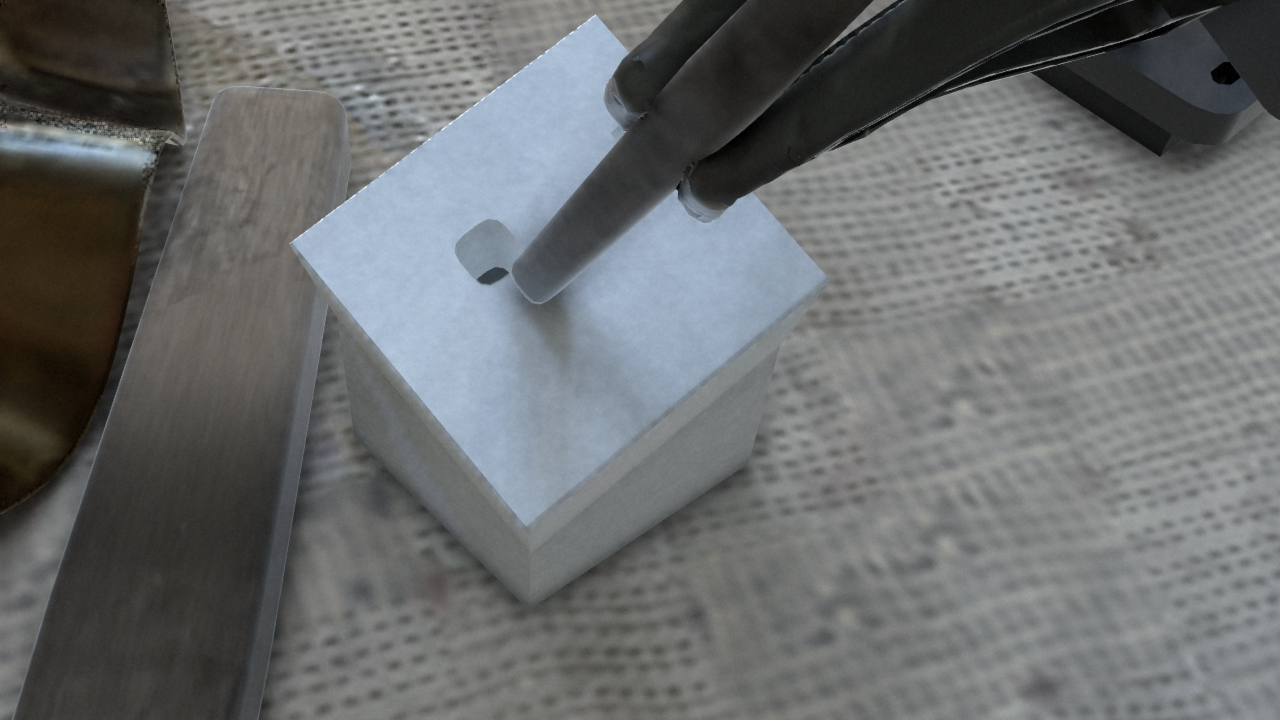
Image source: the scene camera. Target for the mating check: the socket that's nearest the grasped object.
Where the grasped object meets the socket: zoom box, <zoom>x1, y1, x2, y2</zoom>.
<zoom>420, 110, 680, 370</zoom>
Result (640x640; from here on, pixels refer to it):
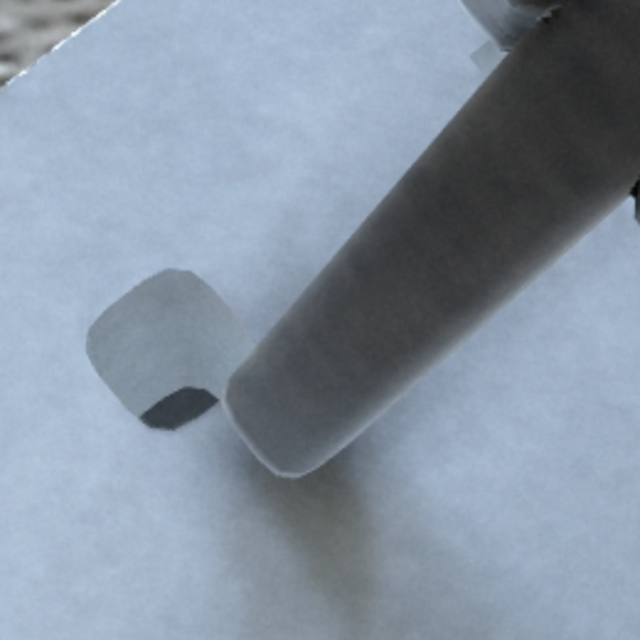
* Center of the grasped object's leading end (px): (290, 409)
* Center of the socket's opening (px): (170, 348)
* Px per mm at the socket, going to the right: 17.3
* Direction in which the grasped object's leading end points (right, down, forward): [-0.27, 0.13, 0.95]
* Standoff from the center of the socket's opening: 3 mm
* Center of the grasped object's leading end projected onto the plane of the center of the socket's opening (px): (291, 424)

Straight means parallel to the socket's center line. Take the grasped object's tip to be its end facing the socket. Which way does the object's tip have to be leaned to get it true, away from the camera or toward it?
Toward

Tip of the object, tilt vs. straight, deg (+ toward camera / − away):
-5°

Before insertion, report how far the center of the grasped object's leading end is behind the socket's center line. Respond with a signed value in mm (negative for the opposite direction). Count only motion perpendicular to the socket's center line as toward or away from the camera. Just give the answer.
-5

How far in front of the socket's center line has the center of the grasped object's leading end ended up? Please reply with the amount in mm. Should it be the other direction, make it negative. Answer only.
5

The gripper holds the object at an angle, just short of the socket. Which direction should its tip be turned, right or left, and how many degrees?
Right, 11 degrees

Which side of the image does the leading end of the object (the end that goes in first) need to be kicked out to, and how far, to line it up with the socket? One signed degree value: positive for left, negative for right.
-11°
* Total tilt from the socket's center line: 12°
